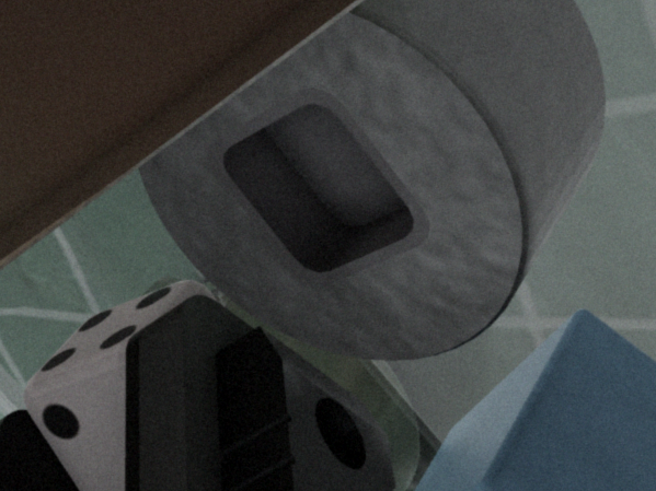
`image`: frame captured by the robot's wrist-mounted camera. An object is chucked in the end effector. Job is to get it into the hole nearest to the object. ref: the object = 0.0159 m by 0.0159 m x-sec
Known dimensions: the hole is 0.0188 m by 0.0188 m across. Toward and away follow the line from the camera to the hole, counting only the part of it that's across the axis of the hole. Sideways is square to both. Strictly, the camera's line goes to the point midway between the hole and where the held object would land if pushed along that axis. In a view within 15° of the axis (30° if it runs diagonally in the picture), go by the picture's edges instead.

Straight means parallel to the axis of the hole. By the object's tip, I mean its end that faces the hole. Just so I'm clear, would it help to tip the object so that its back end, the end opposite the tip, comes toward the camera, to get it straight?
No

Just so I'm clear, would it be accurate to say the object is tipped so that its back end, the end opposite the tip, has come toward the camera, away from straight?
Yes

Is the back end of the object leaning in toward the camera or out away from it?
toward

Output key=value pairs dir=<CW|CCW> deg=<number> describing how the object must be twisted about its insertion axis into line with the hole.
dir=CCW deg=7

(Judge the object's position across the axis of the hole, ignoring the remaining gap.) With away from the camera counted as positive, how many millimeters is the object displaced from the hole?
-1.9 mm

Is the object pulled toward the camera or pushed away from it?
pulled
